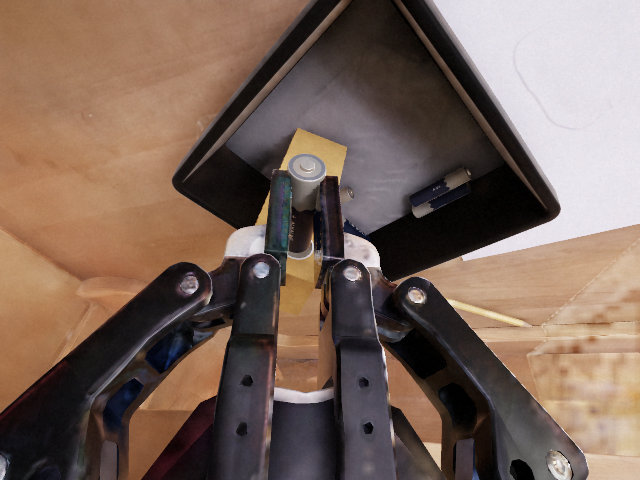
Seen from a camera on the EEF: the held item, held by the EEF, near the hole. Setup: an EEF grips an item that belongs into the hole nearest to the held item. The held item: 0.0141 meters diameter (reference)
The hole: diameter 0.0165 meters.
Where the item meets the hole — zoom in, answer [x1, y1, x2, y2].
[220, 130, 360, 270]
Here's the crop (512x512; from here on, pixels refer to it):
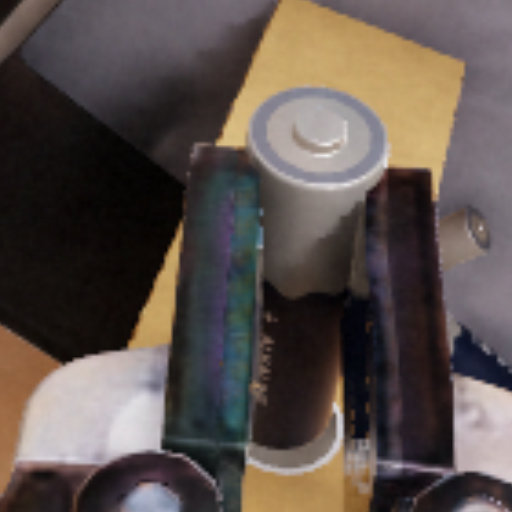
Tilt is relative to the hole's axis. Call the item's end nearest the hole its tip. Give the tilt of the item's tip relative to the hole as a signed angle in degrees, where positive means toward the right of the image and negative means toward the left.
+8°
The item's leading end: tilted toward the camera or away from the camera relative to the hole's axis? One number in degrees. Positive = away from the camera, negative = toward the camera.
+7
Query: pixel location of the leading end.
(279, 405)
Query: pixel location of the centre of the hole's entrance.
(278, 416)
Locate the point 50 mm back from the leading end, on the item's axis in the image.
(320, 128)
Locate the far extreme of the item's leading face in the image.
(295, 364)
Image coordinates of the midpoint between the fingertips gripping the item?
(307, 220)
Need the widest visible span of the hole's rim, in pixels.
124 px
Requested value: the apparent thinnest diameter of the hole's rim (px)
96 px
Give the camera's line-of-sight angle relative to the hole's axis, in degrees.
39°
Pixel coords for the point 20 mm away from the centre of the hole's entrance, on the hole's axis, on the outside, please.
(319, 320)
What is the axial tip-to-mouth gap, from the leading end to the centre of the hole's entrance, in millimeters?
2.4 mm
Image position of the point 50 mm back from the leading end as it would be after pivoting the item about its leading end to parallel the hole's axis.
(402, 114)
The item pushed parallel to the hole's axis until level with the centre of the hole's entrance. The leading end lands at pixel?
(274, 416)
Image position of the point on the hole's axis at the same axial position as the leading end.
(282, 406)
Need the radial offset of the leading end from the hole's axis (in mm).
0.5 mm
